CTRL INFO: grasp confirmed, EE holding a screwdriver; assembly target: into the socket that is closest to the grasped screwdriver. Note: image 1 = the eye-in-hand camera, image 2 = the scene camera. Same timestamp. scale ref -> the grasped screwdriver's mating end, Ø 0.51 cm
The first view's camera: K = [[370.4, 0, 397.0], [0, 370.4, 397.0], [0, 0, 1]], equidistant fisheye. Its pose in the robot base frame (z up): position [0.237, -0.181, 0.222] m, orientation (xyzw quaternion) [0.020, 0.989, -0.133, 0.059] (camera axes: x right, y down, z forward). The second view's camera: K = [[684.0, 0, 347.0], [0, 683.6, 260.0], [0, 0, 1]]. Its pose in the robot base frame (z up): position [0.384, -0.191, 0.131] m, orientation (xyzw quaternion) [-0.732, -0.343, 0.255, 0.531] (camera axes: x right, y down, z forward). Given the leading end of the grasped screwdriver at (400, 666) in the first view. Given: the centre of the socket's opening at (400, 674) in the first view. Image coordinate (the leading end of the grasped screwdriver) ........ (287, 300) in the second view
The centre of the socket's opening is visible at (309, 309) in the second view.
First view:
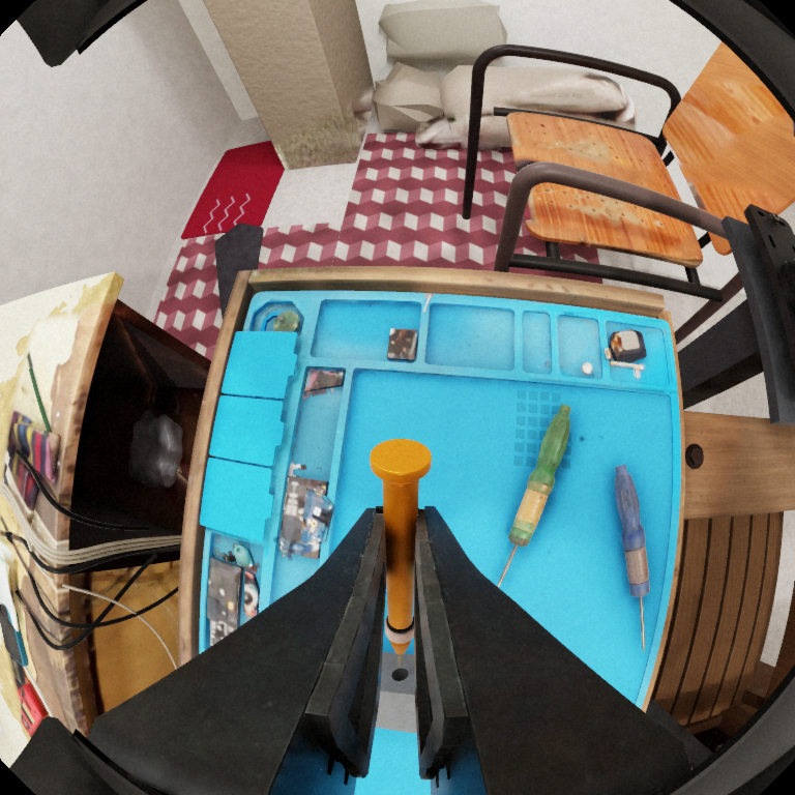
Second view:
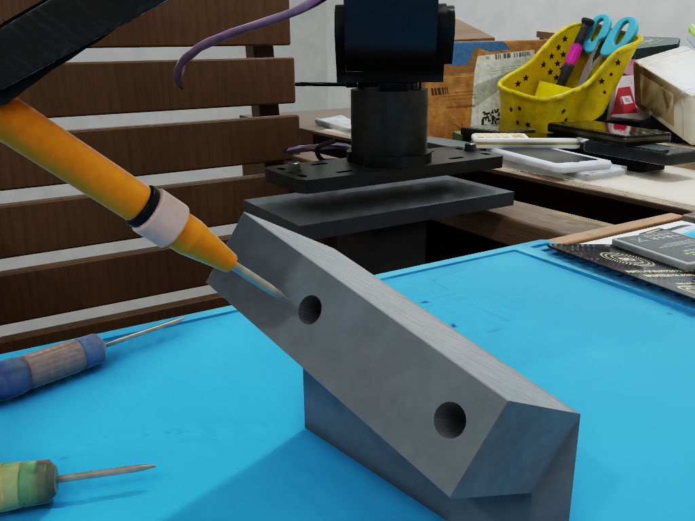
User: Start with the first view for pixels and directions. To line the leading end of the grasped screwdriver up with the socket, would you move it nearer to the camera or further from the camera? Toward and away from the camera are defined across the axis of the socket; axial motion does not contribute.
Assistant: Further
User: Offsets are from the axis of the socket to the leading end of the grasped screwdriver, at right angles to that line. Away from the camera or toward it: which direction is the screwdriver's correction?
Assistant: Away from the camera.
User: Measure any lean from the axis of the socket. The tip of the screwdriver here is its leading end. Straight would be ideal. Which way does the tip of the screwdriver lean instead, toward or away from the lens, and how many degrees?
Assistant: Away from the lens, 17°
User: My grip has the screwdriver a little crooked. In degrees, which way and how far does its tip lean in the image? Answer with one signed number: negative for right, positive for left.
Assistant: 8°
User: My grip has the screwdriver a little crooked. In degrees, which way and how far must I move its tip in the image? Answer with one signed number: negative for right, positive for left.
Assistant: -8°
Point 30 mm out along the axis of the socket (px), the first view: (383, 632)
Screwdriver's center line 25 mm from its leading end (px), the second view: (207, 248)
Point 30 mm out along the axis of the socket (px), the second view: (219, 284)
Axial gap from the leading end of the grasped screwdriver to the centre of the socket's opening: 7 mm
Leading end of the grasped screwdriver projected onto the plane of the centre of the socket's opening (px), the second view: (305, 305)
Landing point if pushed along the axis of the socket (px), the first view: (403, 675)
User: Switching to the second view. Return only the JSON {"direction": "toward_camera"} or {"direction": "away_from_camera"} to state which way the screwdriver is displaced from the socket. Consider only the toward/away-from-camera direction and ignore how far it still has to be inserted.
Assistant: {"direction": "away_from_camera"}
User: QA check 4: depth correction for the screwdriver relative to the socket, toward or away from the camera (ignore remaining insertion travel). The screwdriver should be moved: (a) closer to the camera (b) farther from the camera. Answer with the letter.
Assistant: a
